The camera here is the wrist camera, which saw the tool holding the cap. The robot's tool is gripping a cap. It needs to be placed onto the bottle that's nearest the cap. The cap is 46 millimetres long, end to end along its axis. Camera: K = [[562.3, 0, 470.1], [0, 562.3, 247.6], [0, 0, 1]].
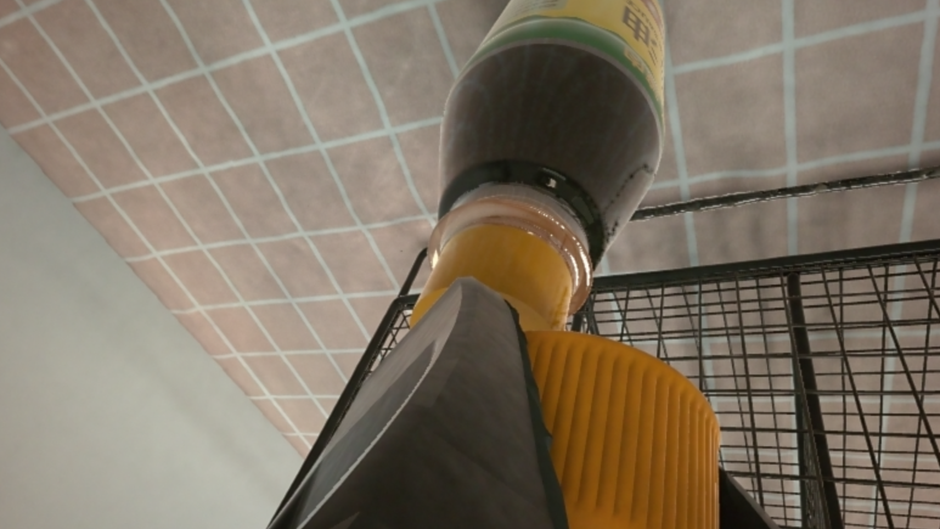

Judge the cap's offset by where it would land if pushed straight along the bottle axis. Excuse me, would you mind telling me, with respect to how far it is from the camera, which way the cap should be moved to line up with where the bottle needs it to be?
Farther from the camera

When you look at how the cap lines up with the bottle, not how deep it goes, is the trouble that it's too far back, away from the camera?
No

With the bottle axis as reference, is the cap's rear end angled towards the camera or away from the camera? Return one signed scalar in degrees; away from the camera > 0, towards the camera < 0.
1

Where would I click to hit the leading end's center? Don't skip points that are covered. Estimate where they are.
(573, 418)

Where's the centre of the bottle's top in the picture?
(483, 343)

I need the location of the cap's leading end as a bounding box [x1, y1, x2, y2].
[445, 326, 720, 490]

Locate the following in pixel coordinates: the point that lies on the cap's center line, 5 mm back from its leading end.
(567, 457)

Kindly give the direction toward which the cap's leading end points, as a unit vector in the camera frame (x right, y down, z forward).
[0.27, -0.64, 0.72]

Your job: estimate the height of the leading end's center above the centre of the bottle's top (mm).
19

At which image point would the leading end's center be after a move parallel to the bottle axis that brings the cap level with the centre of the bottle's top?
(590, 305)
